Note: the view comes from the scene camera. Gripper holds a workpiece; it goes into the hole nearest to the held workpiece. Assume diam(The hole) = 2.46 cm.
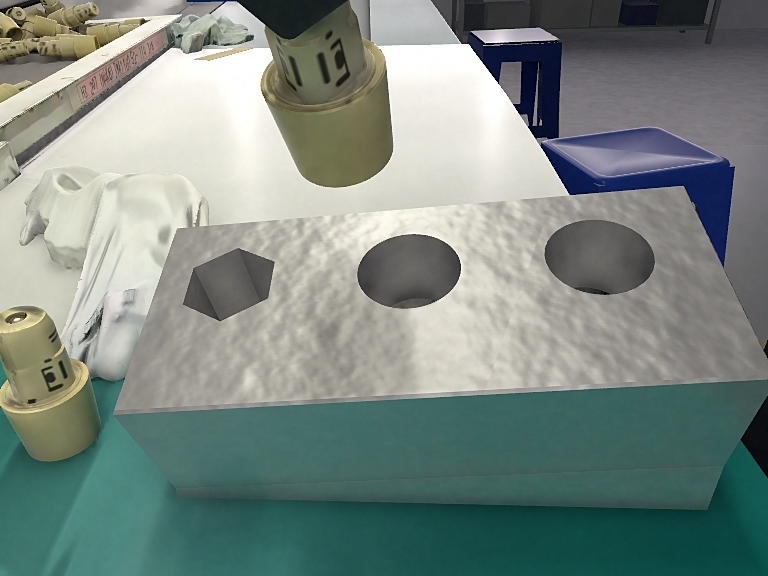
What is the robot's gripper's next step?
Tilt the workpiece's tail end 2.5° right and 7.4° away from the camera, pivoting on its leading end. Move the workpiece 9.5 mm right and 3.4 mm towards the camera. Then push it straight in.
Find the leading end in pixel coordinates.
[344, 152]
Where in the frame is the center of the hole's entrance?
[408, 269]
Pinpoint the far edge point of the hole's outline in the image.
[401, 234]
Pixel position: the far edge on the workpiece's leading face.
[339, 120]
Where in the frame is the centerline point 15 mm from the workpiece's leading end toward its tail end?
[327, 92]
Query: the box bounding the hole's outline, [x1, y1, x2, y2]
[357, 234, 461, 308]
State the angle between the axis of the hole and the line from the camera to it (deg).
43.9
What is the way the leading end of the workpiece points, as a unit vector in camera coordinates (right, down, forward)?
[0.15, 0.56, 0.82]
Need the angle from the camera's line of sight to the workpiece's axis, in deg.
48.0
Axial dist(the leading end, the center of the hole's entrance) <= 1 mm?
no
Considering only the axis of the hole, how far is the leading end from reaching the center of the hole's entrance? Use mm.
32.9 mm
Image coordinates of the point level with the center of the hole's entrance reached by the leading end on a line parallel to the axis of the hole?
[367, 265]
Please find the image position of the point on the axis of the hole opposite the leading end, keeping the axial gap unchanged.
[393, 154]
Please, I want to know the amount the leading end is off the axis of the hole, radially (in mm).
10.1
